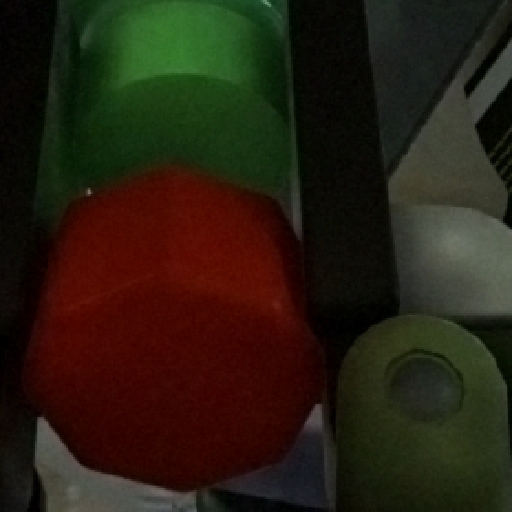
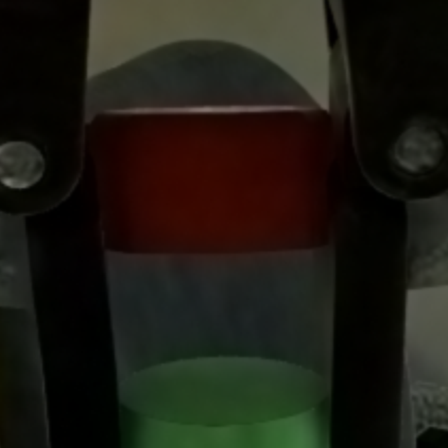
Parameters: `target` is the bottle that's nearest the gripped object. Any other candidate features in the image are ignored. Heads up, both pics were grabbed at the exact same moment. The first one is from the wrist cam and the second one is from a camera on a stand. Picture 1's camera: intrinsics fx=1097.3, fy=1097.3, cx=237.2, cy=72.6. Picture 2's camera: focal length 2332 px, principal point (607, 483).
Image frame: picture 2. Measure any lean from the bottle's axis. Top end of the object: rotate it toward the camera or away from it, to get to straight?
Toward
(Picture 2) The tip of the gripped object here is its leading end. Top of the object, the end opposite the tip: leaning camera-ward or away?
Away
